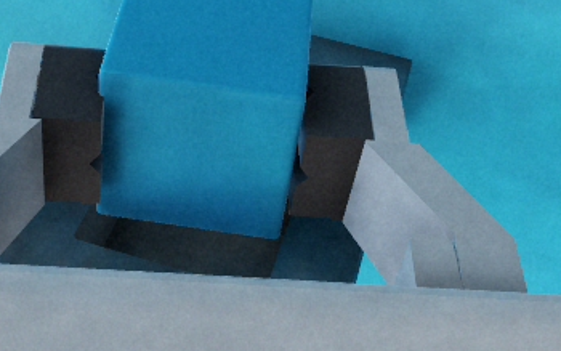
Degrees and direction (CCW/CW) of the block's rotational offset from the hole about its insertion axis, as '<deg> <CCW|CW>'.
10 CCW

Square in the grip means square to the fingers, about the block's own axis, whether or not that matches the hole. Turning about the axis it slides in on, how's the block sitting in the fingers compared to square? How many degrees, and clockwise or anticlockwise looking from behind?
7 degrees clockwise

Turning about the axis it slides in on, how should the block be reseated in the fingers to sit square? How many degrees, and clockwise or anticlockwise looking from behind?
7 degrees anticlockwise

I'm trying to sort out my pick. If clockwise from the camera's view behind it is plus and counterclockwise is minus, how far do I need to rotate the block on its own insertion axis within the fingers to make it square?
-7°

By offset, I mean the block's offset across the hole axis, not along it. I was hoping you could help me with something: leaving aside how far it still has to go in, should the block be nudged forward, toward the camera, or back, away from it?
forward
